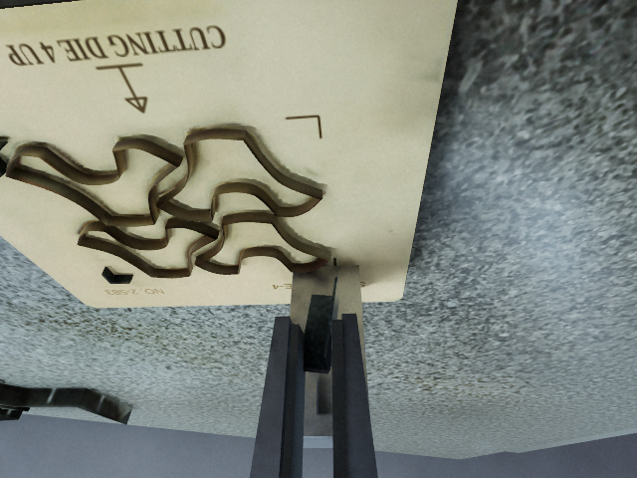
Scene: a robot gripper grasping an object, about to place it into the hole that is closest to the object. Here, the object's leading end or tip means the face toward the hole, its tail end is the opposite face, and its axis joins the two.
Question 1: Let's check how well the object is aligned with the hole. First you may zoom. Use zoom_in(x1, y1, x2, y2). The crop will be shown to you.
zoom_in(230, 260, 440, 470)
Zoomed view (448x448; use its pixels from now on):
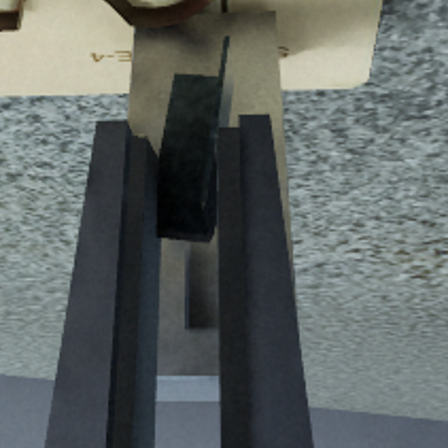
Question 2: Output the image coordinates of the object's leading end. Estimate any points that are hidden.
[193, 153]
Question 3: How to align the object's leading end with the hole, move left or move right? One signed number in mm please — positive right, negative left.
-0.2
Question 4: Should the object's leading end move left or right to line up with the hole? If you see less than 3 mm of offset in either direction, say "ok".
ok
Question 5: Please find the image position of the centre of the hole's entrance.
[217, 253]
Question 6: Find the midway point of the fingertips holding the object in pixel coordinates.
[188, 147]
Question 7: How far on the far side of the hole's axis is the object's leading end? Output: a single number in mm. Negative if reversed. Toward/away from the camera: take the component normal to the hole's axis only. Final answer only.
-3.8
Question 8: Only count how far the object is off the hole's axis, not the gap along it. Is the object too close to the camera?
Yes.
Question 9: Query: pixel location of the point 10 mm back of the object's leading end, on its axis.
[184, 120]
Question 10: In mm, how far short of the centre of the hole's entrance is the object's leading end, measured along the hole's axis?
54.7 mm
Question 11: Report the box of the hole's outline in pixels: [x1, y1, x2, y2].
[184, 184, 251, 329]
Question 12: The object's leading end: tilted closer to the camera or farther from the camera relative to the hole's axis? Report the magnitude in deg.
1° closer
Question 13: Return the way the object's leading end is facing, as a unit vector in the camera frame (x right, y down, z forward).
[0.11, 0.64, 0.76]
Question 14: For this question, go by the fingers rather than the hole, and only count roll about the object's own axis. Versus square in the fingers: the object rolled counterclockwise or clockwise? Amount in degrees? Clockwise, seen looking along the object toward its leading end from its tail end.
8° clockwise
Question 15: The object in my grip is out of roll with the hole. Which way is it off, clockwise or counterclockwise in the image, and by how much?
Clockwise, by 8°.
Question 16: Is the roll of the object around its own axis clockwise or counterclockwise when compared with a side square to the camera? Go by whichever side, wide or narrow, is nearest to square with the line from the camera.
Clockwise
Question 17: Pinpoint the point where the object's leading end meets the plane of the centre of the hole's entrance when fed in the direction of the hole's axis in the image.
[222, 271]
